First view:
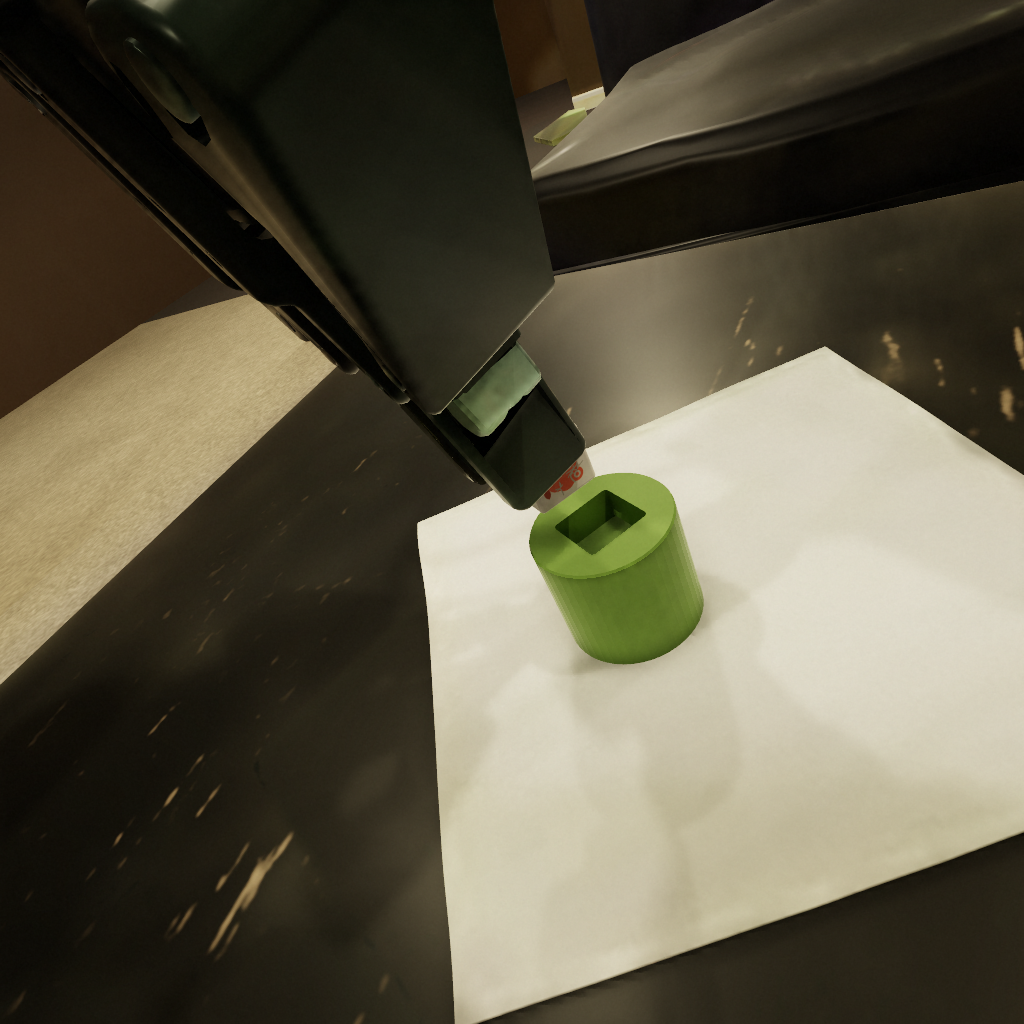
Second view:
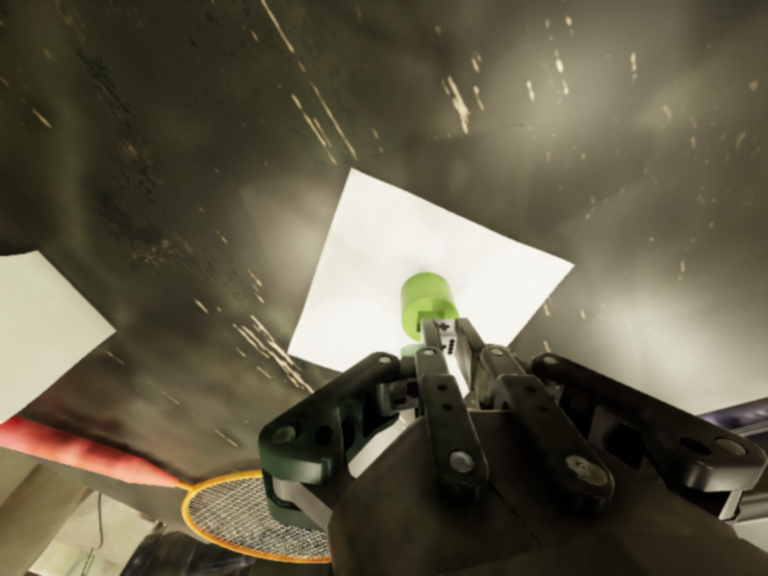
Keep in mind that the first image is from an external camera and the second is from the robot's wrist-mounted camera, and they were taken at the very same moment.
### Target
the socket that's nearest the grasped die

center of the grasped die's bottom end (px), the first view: (553, 485)
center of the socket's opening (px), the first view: (599, 520)
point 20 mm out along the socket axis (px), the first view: (573, 457)
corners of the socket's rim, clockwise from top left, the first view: (553, 527), (605, 488), (648, 513), (592, 556)
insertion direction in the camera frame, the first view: [0.37, 0.73, 0.57]
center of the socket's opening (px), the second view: (430, 321)
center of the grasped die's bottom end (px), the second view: (440, 328)
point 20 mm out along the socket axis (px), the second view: (433, 342)
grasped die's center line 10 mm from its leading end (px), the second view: (442, 340)
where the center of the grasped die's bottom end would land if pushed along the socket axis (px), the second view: (437, 314)
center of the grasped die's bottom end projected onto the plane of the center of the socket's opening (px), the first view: (572, 528)
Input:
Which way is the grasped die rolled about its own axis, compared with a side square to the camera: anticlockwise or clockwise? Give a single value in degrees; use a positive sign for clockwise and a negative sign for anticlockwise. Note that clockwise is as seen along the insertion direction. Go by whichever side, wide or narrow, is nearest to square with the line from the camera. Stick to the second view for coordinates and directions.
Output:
16.9
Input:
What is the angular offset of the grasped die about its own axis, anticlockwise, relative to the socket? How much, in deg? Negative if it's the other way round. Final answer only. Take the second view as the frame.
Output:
-0.8
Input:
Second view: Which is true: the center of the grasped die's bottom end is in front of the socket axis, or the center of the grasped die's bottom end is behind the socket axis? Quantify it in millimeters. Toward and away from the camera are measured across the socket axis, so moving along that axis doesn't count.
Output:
5 mm in front
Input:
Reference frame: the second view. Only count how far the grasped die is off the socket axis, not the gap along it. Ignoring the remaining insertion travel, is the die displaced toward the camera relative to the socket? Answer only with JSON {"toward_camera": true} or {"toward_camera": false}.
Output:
{"toward_camera": true}
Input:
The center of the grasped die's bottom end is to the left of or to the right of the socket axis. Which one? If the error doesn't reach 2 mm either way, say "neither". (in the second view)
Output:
right
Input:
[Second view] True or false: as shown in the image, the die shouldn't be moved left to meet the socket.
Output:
False
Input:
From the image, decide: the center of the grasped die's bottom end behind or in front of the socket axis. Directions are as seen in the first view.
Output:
behind
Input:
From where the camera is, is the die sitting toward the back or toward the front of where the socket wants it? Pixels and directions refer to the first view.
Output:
back
